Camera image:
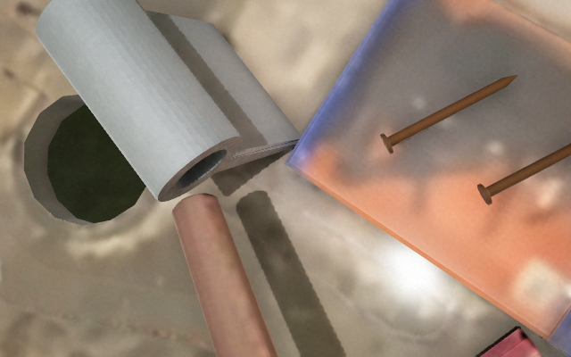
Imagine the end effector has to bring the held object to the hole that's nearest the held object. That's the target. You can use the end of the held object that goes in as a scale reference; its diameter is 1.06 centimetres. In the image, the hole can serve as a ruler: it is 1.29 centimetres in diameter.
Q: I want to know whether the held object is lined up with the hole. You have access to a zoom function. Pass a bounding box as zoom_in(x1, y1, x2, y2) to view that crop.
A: zoom_in(70, 57, 370, 357)
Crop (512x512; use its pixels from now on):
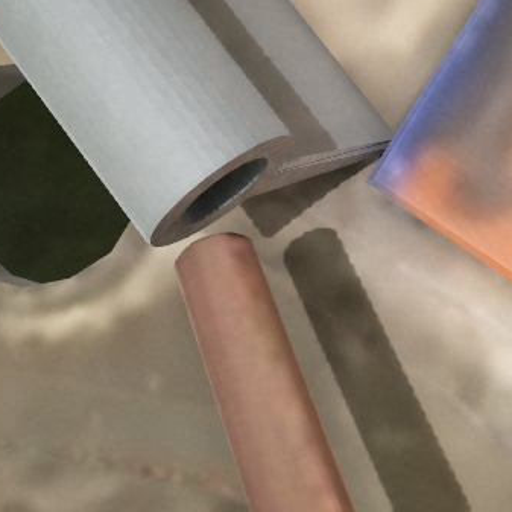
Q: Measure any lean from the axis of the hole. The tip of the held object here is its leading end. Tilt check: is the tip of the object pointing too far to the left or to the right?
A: right
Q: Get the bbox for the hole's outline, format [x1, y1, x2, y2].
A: [179, 157, 267, 225]
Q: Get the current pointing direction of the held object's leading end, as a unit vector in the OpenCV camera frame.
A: [-0.36, -0.85, 0.40]
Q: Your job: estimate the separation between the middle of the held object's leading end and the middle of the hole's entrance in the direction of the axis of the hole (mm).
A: 4.2 mm
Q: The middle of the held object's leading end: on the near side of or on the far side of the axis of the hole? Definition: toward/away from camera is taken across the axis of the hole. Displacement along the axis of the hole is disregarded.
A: far side
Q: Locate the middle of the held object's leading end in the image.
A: (211, 248)
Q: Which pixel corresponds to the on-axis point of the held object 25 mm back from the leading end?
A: (278, 442)
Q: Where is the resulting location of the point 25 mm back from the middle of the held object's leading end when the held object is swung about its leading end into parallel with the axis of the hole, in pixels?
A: (337, 417)
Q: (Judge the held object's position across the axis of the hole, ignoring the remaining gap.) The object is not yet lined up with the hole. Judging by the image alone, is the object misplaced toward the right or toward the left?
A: Toward the left
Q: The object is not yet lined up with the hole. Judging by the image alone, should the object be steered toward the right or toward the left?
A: Toward the right
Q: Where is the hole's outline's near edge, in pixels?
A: (217, 180)
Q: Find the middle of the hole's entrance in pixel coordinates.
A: (224, 191)
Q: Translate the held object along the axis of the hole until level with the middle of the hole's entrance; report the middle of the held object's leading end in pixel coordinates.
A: (190, 221)
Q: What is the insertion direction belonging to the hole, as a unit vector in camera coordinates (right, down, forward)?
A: [-0.61, -0.78, 0.14]
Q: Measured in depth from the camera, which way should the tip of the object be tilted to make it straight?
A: Toward the camera
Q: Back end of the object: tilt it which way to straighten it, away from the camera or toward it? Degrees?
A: Away from the camera, 14°
